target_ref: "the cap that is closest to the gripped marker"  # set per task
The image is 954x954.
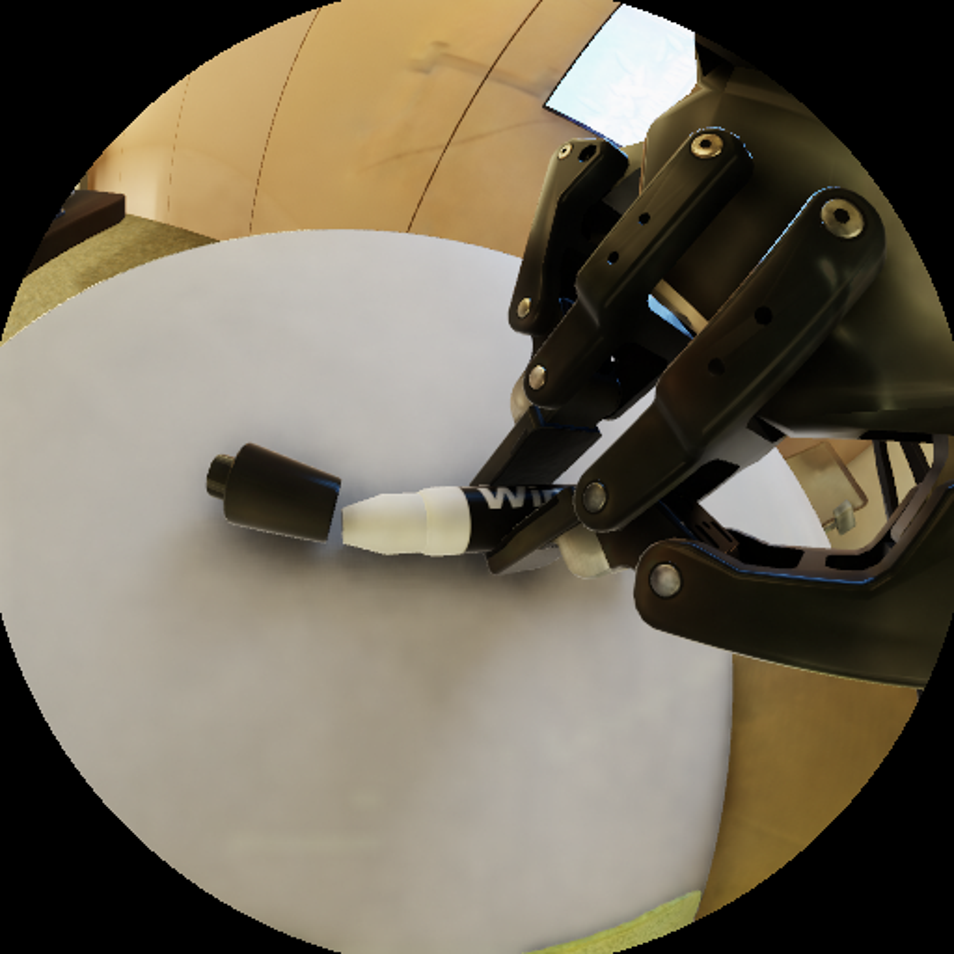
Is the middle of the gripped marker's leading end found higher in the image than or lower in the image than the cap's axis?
lower

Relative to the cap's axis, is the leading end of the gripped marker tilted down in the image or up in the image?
down

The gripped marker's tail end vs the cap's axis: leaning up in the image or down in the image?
up

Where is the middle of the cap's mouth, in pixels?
x=332, y=510

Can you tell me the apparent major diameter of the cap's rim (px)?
64

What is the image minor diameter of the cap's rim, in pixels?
2

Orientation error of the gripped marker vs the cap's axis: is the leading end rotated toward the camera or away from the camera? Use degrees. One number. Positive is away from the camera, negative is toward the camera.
-3

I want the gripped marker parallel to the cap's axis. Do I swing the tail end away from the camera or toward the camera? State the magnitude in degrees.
3° toward

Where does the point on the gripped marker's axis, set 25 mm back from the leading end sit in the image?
x=443, y=521

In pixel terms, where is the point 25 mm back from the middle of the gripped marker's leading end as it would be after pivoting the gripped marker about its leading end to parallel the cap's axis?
x=442, y=550

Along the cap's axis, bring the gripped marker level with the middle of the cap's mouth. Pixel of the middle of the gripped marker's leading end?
x=329, y=522

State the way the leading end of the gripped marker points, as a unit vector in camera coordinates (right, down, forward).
[-0.90, 0.00, -0.43]

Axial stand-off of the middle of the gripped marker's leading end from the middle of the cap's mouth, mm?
3.1 mm

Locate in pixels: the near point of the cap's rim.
x=331, y=509

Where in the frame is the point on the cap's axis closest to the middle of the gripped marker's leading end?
x=345, y=514

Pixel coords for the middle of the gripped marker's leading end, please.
x=342, y=525
